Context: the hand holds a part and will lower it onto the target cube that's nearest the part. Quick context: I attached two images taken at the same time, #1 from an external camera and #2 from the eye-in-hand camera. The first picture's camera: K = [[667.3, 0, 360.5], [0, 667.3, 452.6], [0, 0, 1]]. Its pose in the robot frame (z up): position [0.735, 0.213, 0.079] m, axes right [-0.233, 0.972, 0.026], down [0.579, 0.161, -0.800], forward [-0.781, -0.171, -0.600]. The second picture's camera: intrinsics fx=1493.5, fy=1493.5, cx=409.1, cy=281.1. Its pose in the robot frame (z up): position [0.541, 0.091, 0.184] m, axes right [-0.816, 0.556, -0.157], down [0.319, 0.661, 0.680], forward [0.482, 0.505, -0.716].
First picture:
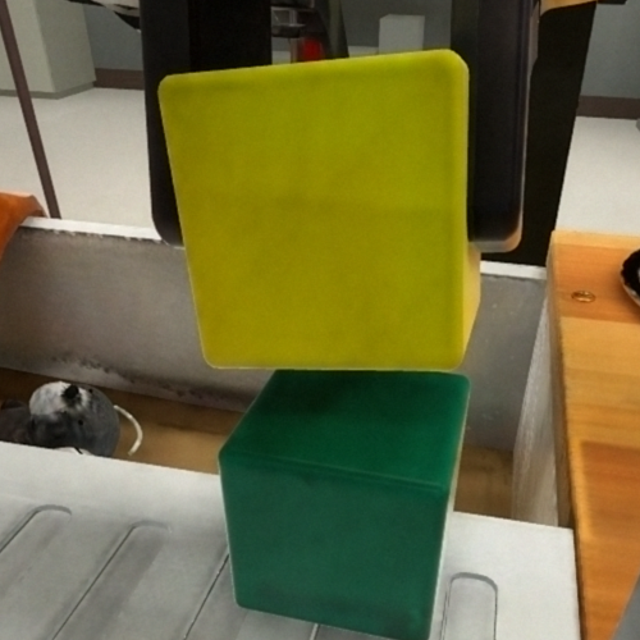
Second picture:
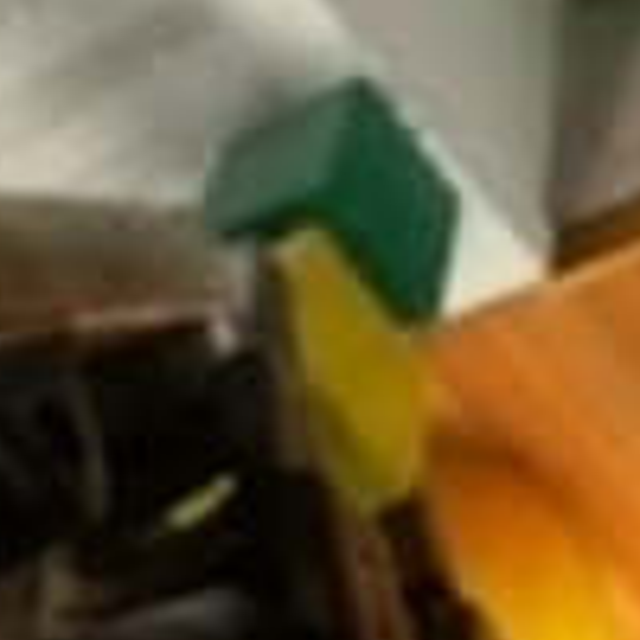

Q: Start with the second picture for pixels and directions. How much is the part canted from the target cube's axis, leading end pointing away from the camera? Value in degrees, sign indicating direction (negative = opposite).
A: 13
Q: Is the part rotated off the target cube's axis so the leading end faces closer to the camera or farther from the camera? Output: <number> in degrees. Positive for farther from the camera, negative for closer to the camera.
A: 13
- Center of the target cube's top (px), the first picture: (356, 407)
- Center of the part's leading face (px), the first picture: (356, 336)
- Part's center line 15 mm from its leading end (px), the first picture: (348, 211)
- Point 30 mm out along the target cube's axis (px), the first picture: (362, 177)
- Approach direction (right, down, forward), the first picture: [-0.03, 0.80, 0.60]
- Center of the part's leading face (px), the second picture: (292, 343)
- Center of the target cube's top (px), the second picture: (308, 292)
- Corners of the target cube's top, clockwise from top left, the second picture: (171, 257), (328, 188), (445, 326), (290, 382)
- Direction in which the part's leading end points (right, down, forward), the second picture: [0.08, -0.52, 0.85]
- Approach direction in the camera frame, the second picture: [0.16, -0.68, 0.72]
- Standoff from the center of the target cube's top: 10.8 mm
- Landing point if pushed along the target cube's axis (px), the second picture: (308, 291)
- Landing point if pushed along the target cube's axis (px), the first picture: (355, 407)
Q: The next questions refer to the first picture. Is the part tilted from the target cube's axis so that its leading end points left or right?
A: Right
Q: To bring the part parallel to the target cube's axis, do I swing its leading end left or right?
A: Left
